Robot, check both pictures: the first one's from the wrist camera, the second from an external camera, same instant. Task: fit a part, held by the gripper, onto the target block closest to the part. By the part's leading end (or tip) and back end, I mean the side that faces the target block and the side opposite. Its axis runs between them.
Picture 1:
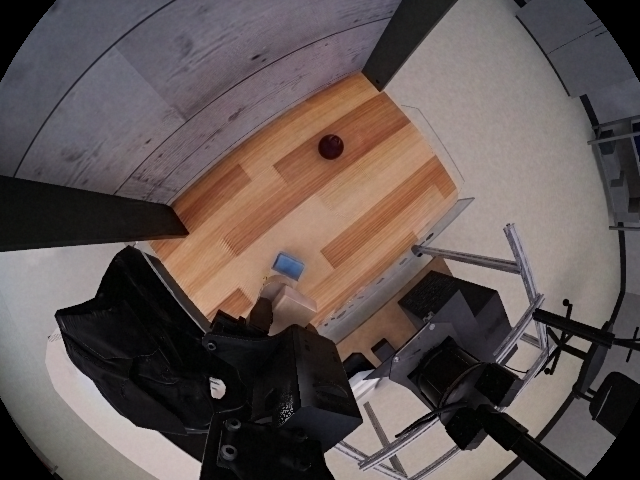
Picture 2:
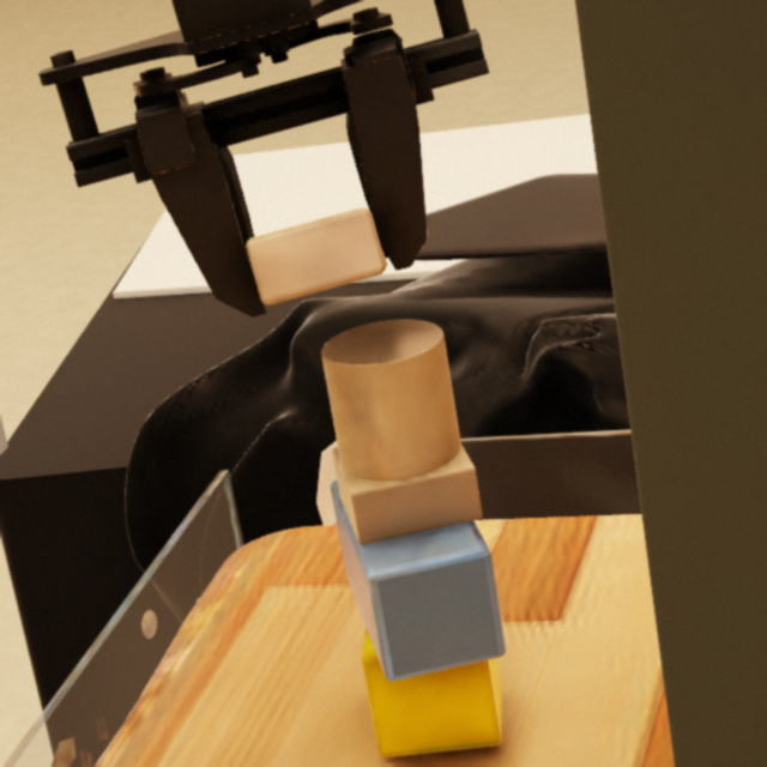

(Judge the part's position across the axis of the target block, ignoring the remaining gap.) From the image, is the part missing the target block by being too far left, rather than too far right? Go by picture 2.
Yes

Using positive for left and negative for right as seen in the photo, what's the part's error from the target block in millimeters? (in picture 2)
+10 mm

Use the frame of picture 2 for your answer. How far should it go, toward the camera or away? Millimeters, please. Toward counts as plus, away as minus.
+10 mm

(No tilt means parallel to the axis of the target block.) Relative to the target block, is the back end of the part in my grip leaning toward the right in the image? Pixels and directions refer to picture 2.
No

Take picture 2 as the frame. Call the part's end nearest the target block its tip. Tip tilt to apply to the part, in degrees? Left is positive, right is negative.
+6°

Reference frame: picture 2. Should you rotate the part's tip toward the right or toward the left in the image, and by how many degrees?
Toward the left, 6°

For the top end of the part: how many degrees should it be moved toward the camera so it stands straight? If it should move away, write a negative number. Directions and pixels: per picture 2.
+18°

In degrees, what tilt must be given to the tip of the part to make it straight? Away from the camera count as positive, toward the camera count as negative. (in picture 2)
+18°

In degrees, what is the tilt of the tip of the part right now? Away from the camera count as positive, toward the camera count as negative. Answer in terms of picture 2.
-18°
